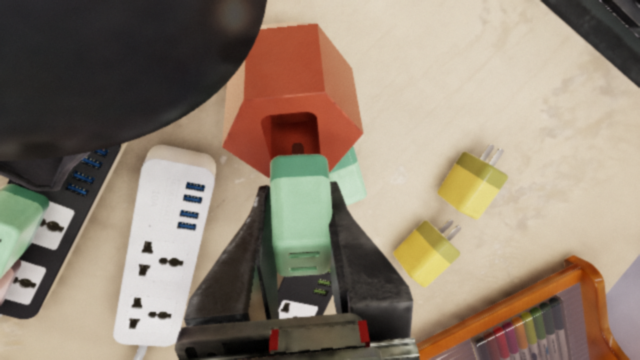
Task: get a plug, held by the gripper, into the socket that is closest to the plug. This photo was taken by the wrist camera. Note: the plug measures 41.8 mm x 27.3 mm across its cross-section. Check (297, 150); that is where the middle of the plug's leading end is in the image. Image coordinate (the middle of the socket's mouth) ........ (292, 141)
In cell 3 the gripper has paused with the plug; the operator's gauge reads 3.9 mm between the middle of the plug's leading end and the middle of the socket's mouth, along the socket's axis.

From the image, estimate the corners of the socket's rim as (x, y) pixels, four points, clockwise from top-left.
(258, 116), (316, 110), (321, 162), (272, 166)
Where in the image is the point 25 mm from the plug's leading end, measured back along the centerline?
(299, 191)
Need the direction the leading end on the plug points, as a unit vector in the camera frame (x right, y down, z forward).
[-0.08, -0.84, 0.53]
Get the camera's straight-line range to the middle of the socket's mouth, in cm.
20.9 cm
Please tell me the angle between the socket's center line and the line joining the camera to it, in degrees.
51
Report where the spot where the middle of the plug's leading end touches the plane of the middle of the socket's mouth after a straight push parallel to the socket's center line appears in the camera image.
(297, 145)
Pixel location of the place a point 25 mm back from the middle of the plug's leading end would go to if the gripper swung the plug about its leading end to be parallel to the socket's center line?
(299, 190)
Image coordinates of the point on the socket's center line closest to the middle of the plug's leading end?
(292, 147)
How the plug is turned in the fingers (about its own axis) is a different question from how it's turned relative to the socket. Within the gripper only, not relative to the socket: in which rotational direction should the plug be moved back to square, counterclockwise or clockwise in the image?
Counterclockwise
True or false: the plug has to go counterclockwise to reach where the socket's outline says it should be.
True.
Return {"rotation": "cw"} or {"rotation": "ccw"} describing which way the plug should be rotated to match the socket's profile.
{"rotation": "ccw"}
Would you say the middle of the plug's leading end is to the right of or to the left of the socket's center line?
right
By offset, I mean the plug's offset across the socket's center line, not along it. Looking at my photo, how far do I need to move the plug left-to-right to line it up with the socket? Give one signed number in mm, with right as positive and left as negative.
-2 mm
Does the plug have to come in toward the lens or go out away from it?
in
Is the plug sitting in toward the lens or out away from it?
out
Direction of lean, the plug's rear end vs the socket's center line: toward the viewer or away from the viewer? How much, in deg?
1° away
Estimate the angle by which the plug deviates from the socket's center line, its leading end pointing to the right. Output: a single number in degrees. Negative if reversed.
0
